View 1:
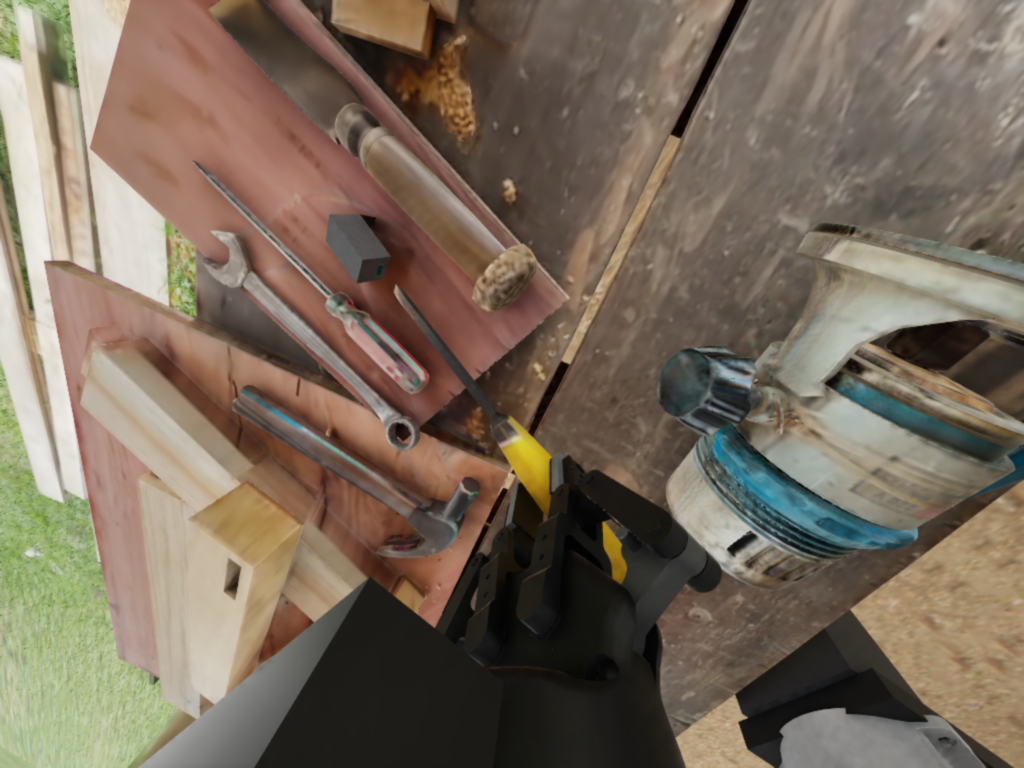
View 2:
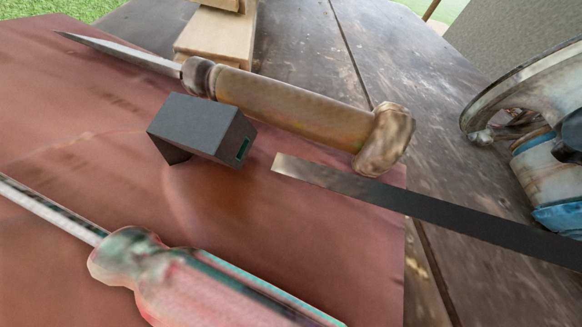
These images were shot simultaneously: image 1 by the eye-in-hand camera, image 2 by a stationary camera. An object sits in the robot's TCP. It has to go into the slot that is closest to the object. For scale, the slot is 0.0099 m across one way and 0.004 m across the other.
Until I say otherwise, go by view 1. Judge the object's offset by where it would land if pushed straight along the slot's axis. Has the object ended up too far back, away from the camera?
Yes
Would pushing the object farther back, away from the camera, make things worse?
Yes
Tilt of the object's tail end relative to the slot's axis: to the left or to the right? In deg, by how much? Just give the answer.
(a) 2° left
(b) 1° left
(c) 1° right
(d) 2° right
d
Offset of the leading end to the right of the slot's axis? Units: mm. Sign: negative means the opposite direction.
1.7
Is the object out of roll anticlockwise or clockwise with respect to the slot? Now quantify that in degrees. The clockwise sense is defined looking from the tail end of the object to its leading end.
Anticlockwise, 4°
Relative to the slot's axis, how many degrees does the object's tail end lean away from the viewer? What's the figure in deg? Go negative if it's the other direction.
0
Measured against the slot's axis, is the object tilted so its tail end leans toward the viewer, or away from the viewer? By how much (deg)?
0°
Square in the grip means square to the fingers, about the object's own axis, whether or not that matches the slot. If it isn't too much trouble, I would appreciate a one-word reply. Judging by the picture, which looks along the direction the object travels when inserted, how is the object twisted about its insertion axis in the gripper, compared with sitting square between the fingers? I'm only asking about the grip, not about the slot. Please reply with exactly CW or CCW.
CCW
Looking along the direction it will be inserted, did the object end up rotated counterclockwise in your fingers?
Yes
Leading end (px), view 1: [395, 288]
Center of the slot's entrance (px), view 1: [379, 270]
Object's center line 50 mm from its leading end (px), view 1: [439, 344]
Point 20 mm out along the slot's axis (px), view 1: [395, 293]
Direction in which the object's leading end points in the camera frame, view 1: [-0.62, -0.78, 0.10]
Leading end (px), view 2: [274, 161]
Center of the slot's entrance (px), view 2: [242, 148]
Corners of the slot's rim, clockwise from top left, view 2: [245, 137], [249, 141], [240, 160], [235, 156]
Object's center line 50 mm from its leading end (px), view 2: [397, 200]
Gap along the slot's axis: 15.6 mm
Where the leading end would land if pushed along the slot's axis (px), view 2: [245, 151]
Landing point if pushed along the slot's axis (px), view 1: [382, 270]
